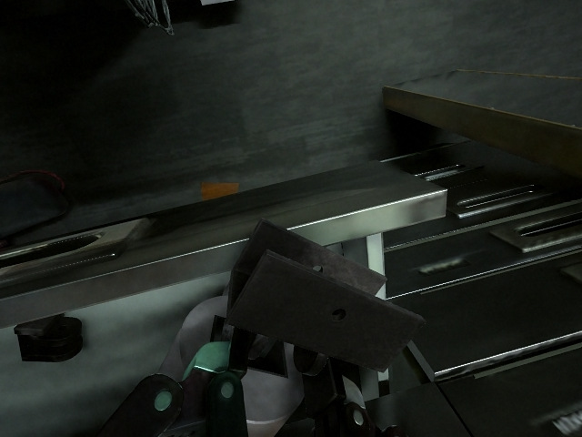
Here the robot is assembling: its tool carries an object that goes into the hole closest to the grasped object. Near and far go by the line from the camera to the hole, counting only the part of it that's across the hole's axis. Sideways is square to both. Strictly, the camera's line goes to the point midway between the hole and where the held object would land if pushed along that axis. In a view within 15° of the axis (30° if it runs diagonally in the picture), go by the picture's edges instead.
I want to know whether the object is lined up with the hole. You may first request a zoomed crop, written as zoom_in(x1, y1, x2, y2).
zoom_in(140, 207, 370, 437)
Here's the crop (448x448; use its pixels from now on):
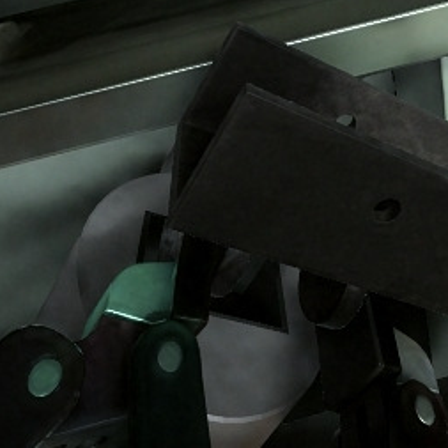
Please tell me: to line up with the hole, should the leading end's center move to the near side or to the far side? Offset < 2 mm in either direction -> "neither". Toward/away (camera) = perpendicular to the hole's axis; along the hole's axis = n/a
far side
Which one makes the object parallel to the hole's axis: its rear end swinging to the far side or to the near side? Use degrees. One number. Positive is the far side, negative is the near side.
-3
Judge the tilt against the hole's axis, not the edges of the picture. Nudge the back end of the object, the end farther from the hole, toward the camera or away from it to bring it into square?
Toward the camera
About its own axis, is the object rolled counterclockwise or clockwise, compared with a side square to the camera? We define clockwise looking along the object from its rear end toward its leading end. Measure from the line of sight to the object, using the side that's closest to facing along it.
counterclockwise
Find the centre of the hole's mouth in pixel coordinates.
x=214, y=269
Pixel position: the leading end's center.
x=256, y=290
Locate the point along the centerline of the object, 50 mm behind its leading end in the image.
x=361, y=131
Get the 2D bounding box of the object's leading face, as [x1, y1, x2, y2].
[188, 252, 322, 329]
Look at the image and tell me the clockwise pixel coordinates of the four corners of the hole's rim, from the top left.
x=150, y=214, x=272, y=251, x=282, y=328, x=138, y=293
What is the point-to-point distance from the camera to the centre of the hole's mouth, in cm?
16.4 cm
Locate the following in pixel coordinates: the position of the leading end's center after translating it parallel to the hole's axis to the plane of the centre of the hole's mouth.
x=221, y=339
